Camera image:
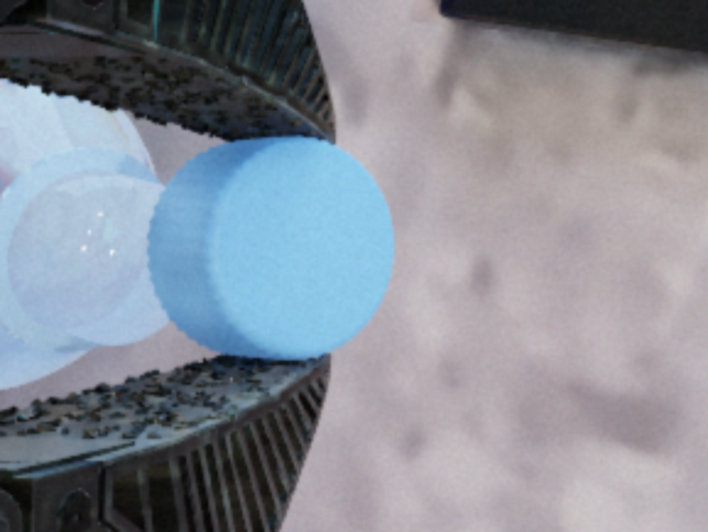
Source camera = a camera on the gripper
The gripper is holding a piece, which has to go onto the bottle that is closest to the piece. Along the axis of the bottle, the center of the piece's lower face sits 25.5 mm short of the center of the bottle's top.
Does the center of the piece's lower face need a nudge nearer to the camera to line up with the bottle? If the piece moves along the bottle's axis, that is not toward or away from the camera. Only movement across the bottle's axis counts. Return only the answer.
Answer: no
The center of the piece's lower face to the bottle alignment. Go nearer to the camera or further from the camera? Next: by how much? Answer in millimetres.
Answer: further, 2 mm
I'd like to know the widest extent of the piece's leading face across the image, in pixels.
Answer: 216 px
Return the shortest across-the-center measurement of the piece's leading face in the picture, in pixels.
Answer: 190 px
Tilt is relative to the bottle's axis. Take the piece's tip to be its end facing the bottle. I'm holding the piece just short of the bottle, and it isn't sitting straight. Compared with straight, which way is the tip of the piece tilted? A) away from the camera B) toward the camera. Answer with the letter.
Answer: A
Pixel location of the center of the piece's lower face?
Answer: (248, 248)
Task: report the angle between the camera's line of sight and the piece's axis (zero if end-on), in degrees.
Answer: 34°
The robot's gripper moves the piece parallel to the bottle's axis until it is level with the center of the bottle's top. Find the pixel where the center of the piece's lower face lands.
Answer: (131, 217)
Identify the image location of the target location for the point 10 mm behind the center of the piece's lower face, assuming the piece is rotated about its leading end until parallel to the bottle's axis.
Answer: (297, 261)
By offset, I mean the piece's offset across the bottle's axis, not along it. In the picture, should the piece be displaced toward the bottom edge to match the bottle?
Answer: Yes
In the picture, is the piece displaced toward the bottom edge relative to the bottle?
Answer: No
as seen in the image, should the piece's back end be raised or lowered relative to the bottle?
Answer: it should be lowered.
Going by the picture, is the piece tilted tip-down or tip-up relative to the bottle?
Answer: tip-down
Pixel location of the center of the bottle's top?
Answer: (129, 263)
